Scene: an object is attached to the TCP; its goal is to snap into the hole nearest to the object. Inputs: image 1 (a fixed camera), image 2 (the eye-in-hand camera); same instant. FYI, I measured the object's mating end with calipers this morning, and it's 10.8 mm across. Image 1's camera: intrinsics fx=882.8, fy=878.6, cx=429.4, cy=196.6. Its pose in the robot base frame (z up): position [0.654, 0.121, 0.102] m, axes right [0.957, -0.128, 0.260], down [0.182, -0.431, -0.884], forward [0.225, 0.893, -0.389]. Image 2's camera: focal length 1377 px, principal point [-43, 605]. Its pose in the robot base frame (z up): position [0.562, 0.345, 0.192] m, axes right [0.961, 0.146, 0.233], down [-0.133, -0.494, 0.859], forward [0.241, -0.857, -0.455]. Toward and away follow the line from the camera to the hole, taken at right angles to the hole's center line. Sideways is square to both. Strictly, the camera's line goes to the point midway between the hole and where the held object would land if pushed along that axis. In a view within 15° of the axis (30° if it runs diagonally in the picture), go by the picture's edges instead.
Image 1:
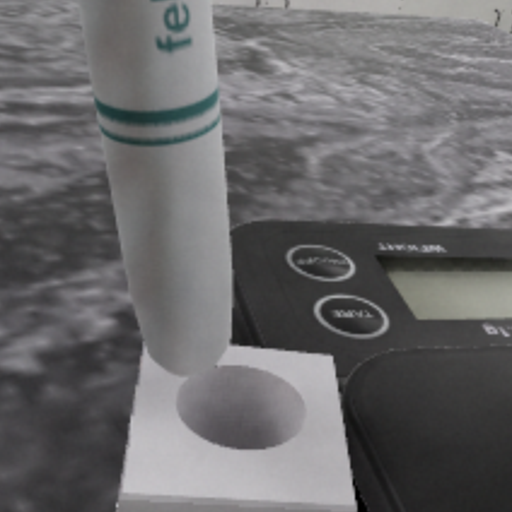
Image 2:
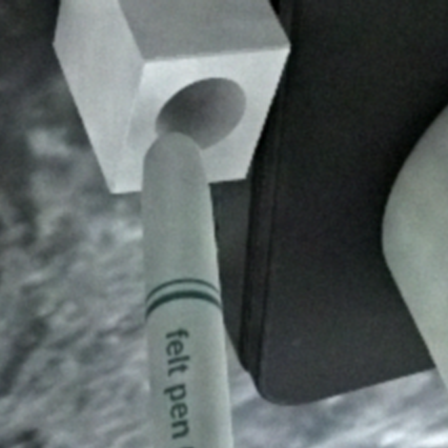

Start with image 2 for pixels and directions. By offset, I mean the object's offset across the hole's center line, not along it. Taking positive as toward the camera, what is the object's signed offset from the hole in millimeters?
+3 mm
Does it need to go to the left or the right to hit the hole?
right
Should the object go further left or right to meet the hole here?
right
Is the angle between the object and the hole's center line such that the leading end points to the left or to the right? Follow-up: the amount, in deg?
right, 14°
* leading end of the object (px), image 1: [191, 361]
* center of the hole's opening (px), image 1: [242, 405]
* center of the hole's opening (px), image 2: [200, 116]
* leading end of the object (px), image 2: [171, 143]
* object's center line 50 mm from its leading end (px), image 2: [192, 420]
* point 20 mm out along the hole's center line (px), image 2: [242, 209]
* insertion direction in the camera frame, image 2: [-0.23, -0.86, 0.46]
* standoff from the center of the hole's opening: 5 mm
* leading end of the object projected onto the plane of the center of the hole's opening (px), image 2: [161, 120]
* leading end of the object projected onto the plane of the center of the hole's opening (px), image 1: [184, 399]
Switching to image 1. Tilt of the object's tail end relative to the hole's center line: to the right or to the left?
left
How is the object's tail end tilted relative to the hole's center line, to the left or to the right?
left
